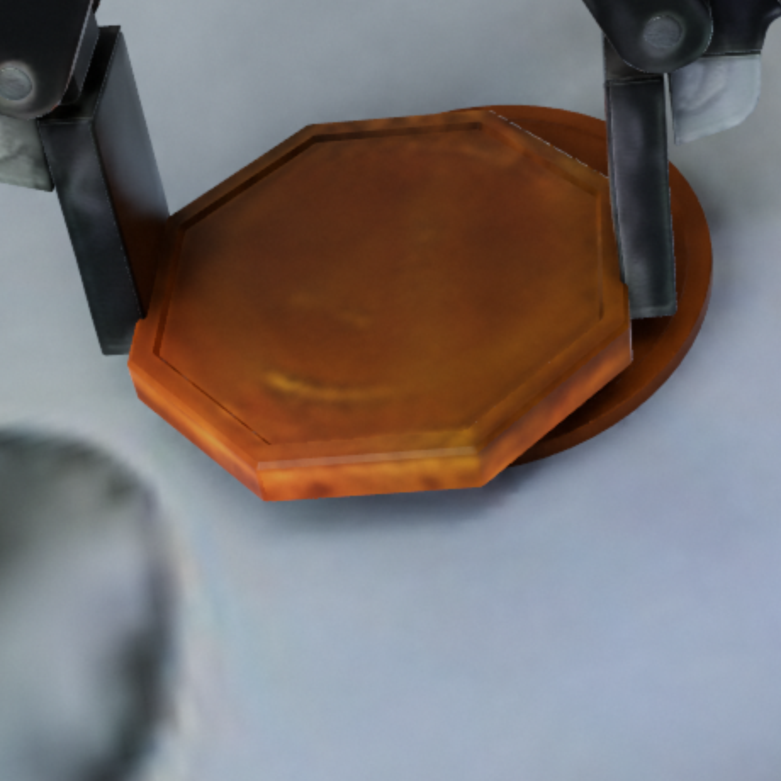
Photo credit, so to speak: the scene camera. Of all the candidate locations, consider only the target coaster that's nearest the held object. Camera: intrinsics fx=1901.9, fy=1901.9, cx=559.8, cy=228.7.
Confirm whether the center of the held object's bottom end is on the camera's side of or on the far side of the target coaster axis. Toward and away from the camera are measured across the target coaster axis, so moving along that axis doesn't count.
Camera's side
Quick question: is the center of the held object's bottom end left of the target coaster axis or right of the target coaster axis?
Left
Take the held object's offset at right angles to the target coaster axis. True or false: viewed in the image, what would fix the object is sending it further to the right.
True
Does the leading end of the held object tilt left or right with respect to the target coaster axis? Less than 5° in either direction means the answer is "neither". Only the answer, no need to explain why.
neither
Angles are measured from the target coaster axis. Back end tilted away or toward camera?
away
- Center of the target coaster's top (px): [472, 265]
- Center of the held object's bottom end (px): [391, 310]
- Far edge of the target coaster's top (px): [427, 111]
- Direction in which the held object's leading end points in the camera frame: [0.08, 0.74, 0.67]
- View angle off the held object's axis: 47°
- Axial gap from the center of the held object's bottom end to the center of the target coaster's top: 8 mm
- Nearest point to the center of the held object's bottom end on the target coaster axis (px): [462, 224]
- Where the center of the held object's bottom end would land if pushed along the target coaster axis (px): [403, 350]
